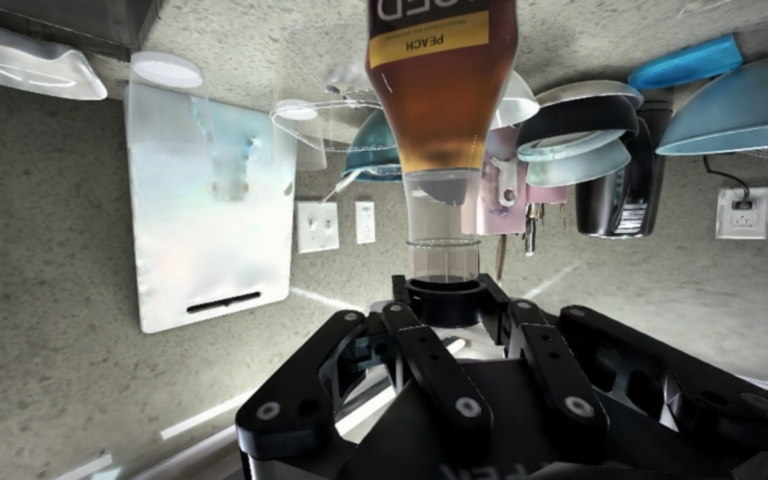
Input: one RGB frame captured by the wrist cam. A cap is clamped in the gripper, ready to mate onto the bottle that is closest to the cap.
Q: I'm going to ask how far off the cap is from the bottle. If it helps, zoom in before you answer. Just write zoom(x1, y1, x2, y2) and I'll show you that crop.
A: zoom(380, 220, 530, 370)
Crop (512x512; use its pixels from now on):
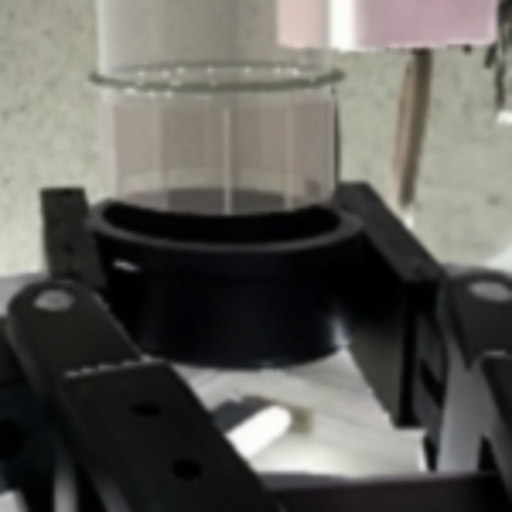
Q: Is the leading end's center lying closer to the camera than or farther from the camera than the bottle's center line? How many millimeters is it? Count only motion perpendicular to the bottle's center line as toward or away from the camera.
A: Hard to tell from this view: probably between 12.0 mm closer and 1.0 mm closer. A closer look or another angle would help.
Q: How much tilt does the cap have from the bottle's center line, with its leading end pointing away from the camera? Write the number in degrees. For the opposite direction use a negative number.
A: 0
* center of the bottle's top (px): (216, 187)
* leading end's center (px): (218, 214)
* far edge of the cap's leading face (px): (218, 185)
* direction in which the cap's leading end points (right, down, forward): [-0.02, -1.00, -0.09]
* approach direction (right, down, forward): [-0.03, -1.00, -0.09]
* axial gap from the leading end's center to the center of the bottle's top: 3.1 mm
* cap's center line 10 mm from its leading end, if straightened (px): (219, 278)
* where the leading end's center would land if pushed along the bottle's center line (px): (218, 193)
